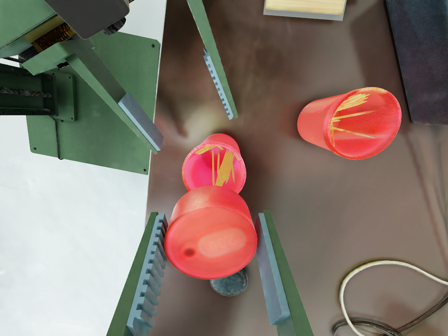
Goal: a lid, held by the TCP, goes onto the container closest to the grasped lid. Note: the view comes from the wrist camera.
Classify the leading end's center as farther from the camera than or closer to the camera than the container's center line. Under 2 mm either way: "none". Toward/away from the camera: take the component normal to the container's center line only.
Farther

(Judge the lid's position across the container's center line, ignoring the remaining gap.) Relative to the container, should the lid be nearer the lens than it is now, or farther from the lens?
Nearer

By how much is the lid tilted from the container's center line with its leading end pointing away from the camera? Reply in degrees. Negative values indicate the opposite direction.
-2.4

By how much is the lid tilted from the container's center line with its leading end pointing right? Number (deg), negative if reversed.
-6.4

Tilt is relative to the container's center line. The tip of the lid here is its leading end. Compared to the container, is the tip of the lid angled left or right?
Left.

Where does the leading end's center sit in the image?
(211, 220)

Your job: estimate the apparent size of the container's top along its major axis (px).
65 px

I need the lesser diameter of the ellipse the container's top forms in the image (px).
61 px

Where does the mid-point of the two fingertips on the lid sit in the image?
(211, 224)

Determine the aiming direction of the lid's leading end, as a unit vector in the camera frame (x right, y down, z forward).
[-0.07, -0.35, 0.94]

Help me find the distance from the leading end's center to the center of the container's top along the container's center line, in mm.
22 mm

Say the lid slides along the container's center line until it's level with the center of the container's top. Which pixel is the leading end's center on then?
(214, 204)
